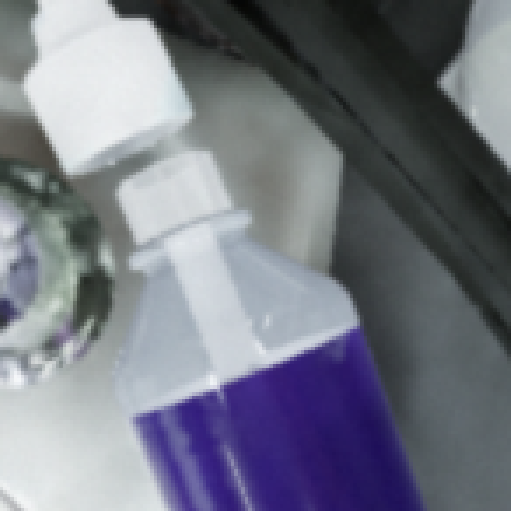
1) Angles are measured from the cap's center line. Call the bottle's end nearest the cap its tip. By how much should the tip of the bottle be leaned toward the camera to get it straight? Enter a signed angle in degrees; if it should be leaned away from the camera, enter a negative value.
6°
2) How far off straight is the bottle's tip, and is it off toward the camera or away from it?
6°, away from the camera
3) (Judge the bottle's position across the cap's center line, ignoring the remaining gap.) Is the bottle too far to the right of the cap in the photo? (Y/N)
Y
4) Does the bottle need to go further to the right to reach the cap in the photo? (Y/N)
N
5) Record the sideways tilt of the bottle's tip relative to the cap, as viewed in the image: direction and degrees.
Right, 3°
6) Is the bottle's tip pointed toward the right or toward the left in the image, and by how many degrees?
Toward the right, 3°
